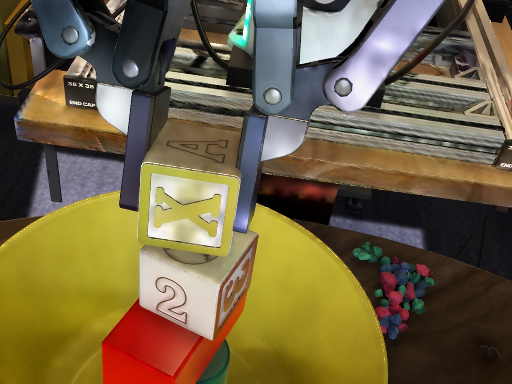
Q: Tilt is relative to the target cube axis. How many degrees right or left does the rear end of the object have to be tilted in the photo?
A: 2° left.

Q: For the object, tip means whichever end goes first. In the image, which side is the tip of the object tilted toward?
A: Left

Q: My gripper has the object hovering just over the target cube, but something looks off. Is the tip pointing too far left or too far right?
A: Too far left.

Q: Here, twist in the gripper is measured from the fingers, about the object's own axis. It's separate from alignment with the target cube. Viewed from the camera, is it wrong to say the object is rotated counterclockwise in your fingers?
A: No

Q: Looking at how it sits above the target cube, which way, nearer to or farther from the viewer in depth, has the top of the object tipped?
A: Away from the viewer

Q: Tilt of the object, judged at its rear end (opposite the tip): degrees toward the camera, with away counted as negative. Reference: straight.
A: -10°

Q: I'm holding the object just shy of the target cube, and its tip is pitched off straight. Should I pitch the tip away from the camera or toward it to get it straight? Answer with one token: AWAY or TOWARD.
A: AWAY

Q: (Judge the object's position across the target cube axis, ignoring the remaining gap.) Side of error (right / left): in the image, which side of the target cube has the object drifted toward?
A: Left

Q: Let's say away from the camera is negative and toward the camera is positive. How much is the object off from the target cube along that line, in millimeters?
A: -1.3 mm

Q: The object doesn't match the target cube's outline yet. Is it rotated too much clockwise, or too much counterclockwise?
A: It's rotated too much counterclockwise.

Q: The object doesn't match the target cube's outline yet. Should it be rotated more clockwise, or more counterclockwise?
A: It should be rotated more clockwise.

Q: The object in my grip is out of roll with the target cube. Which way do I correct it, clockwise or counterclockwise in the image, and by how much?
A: Clockwise, by 22°.
